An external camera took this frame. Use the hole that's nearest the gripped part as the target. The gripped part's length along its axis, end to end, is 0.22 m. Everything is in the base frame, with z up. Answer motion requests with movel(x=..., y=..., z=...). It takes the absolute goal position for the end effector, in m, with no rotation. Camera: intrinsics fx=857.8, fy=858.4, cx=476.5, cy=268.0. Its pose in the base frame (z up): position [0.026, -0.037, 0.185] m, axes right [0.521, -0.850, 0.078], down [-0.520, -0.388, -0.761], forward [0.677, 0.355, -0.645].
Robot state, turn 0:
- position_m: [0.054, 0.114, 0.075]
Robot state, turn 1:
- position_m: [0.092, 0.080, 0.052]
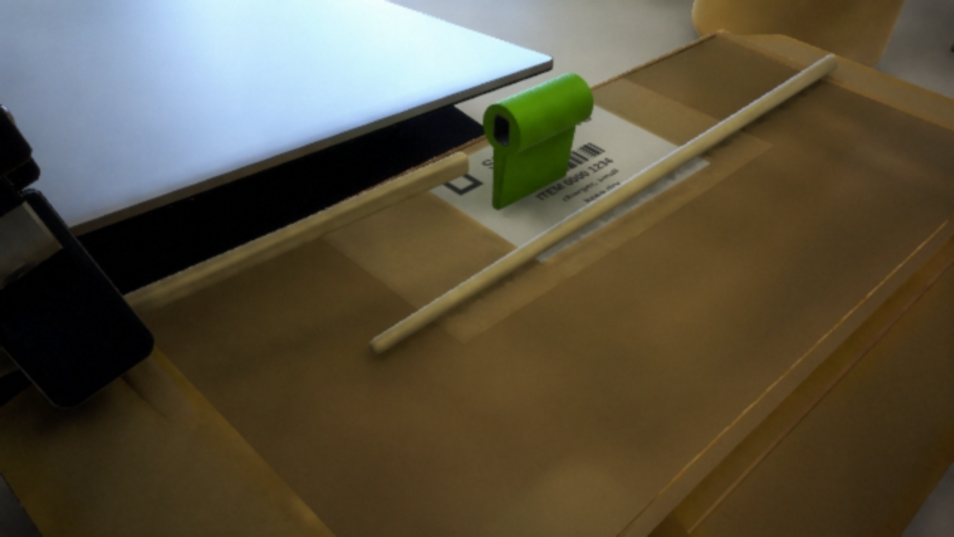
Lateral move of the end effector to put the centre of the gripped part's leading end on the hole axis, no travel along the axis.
movel(x=0.093, y=0.085, z=0.052)
